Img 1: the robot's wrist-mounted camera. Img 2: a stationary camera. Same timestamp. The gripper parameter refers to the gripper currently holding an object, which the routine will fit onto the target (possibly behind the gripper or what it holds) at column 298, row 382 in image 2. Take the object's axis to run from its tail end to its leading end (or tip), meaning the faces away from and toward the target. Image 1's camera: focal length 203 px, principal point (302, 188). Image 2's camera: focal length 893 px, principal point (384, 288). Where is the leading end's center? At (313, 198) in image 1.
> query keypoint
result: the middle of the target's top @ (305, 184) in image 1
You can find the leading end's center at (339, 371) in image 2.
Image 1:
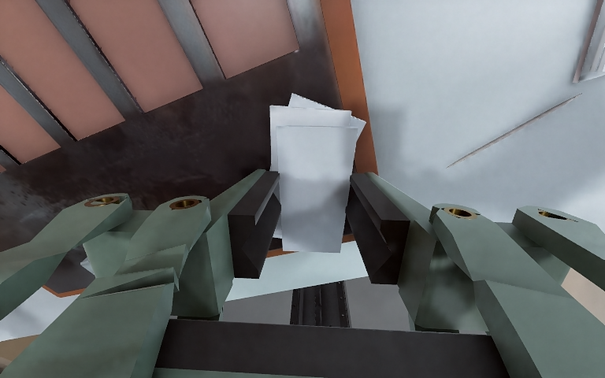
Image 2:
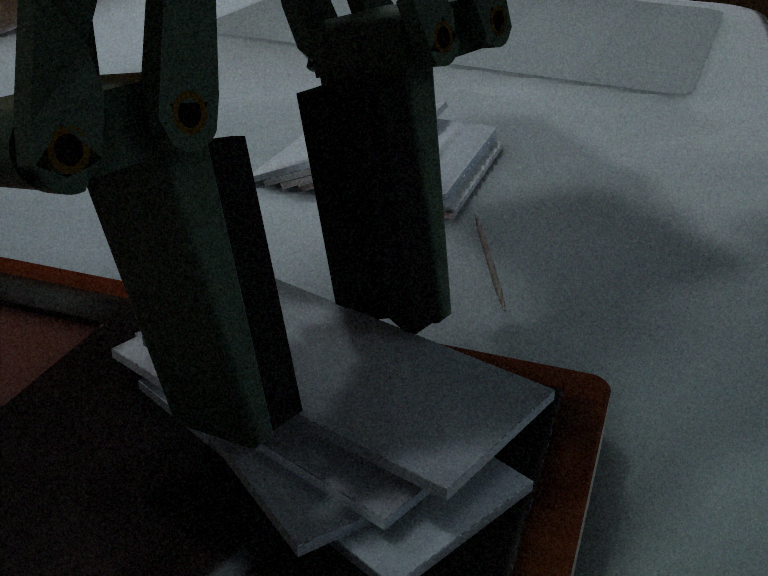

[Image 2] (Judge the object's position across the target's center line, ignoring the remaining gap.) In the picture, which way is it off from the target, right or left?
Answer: right
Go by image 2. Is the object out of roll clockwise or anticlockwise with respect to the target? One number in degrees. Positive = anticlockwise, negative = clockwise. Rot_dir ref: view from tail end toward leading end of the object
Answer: +3
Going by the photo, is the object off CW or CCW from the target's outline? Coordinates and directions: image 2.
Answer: It's off 3° CCW.
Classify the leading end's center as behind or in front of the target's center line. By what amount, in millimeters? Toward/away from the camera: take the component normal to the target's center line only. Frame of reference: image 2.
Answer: in front, 1.0 mm
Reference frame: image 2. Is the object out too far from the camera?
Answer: No
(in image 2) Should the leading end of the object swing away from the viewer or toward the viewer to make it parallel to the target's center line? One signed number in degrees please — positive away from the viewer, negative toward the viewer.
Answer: +1
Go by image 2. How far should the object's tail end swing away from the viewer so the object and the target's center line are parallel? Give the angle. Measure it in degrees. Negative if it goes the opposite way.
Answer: -1
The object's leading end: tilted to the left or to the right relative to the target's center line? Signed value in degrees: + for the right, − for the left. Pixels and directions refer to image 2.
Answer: +1
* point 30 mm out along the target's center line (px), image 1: (302, 222)
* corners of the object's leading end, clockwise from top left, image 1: (276, 125), (357, 126), (339, 250), (283, 248)
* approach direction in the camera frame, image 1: [0.05, -0.52, 0.85]
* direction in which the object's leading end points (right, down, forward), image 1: [0.04, -0.50, 0.86]
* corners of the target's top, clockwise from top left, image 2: (108, 348), (239, 286), (510, 419), (385, 522)
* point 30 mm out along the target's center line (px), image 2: (293, 244)
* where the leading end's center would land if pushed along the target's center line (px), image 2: (339, 383)
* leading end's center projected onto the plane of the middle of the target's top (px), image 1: (313, 195)
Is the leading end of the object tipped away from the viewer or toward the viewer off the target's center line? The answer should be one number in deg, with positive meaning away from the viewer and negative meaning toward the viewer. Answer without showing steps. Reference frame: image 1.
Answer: +1
